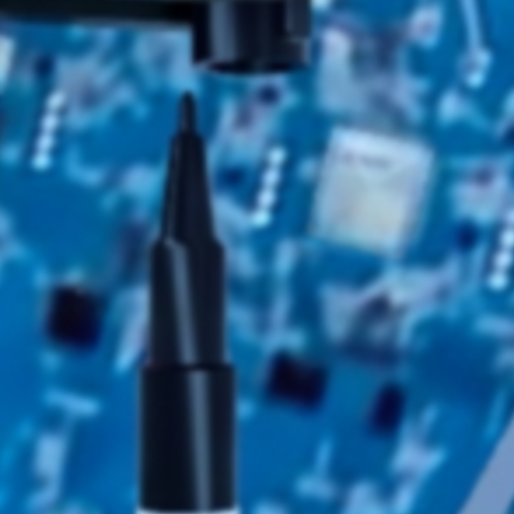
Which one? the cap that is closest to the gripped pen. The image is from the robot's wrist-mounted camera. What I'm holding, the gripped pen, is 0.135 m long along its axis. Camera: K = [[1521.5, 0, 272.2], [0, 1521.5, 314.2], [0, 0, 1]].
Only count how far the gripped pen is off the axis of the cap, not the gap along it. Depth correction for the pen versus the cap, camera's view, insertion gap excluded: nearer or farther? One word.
nearer

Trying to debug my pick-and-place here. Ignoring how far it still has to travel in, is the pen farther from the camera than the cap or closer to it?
Farther

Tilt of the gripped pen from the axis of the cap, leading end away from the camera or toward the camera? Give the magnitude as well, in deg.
Toward, 1.7°

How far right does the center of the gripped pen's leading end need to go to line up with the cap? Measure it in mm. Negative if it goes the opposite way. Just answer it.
5.8

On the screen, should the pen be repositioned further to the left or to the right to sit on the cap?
It should be repositioned further to the right.
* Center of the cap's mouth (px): (249, 66)
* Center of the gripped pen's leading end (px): (187, 90)
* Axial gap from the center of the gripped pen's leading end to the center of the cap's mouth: 1.7 mm
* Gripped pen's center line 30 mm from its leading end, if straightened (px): (184, 404)
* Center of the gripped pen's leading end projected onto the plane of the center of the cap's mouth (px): (187, 72)
